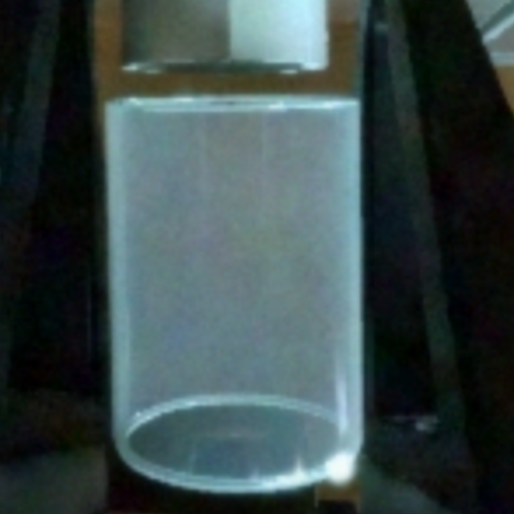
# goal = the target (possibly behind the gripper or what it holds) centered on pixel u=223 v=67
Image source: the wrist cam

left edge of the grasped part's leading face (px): (105, 100)
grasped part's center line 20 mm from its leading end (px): (234, 262)
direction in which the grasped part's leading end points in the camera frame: [-0.02, -1.00, 0.03]
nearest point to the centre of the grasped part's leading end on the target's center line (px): (224, 99)
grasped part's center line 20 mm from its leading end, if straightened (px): (232, 264)
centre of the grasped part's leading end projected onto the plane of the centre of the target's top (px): (231, 66)
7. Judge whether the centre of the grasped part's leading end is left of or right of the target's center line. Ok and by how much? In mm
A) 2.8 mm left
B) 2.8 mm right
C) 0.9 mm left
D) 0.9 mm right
D
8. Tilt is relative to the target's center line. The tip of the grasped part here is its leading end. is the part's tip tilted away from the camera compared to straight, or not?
no
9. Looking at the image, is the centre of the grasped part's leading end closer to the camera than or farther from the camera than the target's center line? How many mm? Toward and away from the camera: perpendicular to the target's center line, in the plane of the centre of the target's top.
Can't tell exactly from this view: probably between 21.0 mm closer and 3.0 mm farther. A closer look or another angle would help.
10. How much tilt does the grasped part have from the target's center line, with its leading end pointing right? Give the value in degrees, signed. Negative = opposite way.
-1
